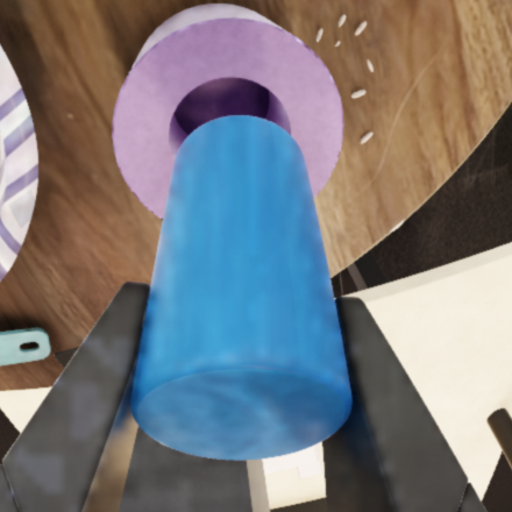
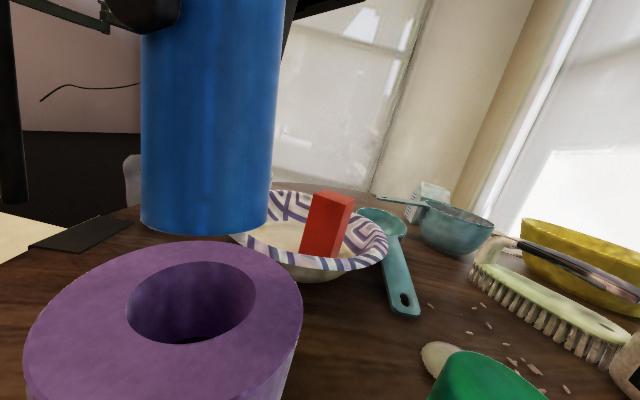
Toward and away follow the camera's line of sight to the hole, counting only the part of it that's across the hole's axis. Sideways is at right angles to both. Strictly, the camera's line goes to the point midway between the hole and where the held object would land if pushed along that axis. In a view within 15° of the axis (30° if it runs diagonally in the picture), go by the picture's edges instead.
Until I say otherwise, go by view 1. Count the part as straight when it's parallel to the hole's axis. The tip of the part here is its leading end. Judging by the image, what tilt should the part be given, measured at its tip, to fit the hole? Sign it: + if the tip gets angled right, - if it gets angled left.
-7°
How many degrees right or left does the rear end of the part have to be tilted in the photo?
7° right.
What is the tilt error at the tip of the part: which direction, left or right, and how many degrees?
Right, 7°
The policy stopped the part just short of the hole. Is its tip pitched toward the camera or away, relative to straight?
Its tip is pitched toward the camera.
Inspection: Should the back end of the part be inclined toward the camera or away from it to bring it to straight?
The back end should be inclined 8° toward the camera.
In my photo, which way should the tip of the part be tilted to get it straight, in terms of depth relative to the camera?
Away from the camera
